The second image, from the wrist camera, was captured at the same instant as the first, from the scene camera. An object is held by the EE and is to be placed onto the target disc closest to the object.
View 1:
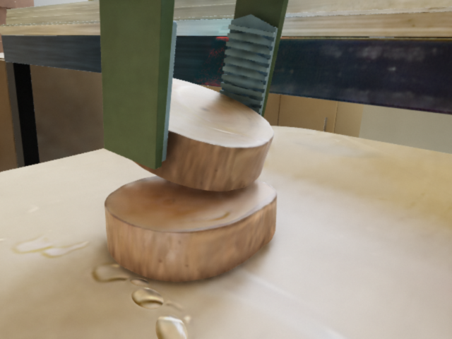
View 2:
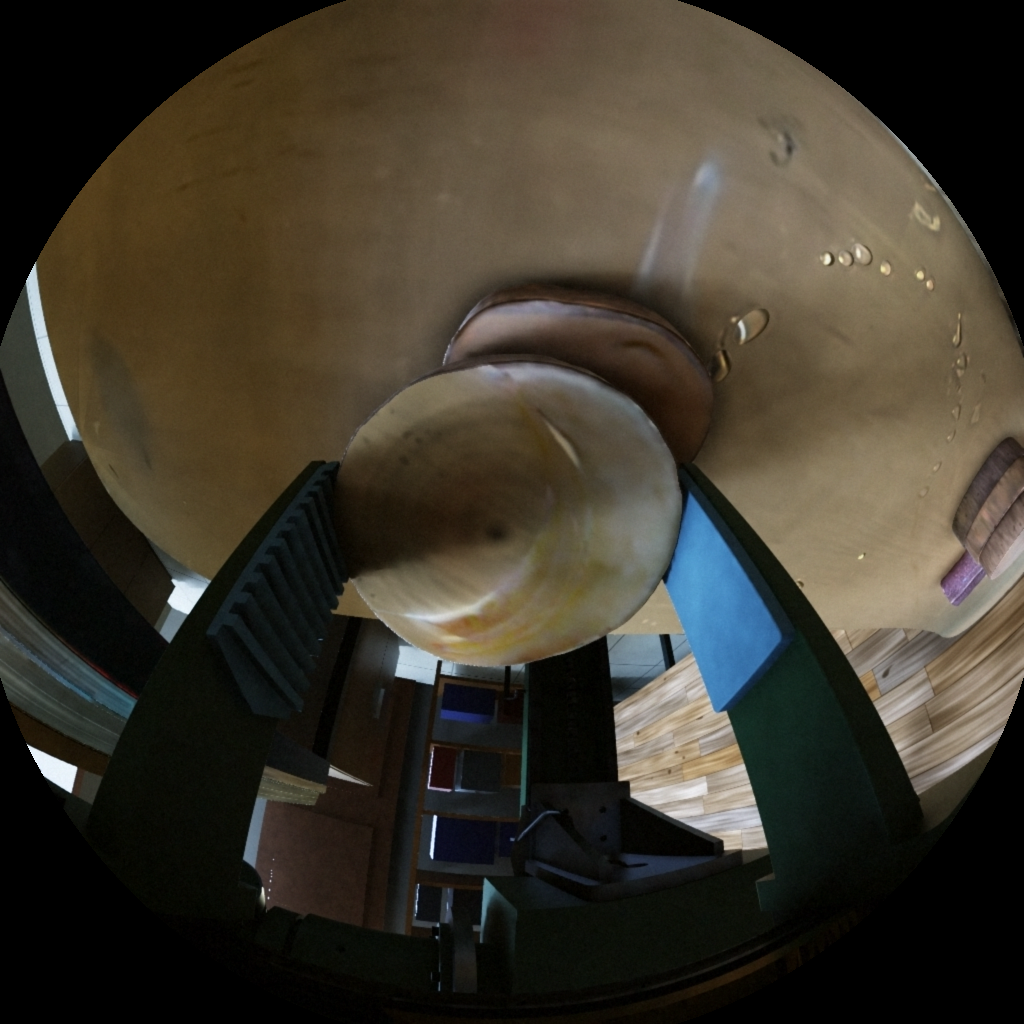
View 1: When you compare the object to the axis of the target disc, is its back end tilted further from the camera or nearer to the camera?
nearer
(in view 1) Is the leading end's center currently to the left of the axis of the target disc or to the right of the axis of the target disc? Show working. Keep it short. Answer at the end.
Leading end at x=186, y=145, target disc at x=196, y=195
Gap along the axis ≈ 14.7 mm
Pushed straight on, it lands at x=186, y=175
Its miss has a component of 11.1 px to the left
Scale that way ≈ 2.33 px/mm
Offset = 11.1 / 2.33 = 4.8 mm
Answer: left
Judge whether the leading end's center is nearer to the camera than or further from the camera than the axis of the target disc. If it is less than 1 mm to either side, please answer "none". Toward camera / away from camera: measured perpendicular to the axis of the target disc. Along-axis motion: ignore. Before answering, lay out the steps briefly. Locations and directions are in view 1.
View 1: leading end at x=186, y=145, target disc at x=196, y=195
View 2: leading end at x=507, y=505, target disc at x=583, y=414
Let g be the gap along the axis, d the offset away from view 1's camera, and s the offset to the right in view 1
s ≈ -4.8 mm
In view 1 it looks 22.4 mm out along the axis: 0.93 g + 0.36 d + 0.01 s = 22.4
In view 2 it looks -22.3 mm across the axis (right is positive): -0.97 d - 0.26 s = -22.3
Solving: g = 14.7 mm, d = 24.3 mm
Answer: further
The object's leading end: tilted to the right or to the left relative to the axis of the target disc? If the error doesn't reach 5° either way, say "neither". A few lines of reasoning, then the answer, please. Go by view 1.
Leading end at x=186, y=145
10 mm back along its center line: x=193, y=125
If it were straight, that would be at x=187, y=123
The difference has a component of 5.8 px to the right
At about 2.28 px/mm, that's 5.8 / 2.28 = 2.5 mm
Its back end leans asin(2.5 / 10) = 14° that way, so its leading end points to the left
Answer: left
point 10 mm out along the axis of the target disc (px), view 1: x=197, y=171
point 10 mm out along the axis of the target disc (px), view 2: x=588, y=435
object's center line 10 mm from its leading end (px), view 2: x=506, y=524
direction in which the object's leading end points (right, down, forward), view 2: [0.03, -0.42, 0.91]
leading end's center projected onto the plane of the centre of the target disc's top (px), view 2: x=510, y=469
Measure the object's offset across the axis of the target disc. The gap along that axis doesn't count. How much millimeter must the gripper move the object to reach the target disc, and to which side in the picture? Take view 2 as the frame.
19.3 mm to the right
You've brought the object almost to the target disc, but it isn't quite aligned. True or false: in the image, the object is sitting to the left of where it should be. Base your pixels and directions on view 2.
True
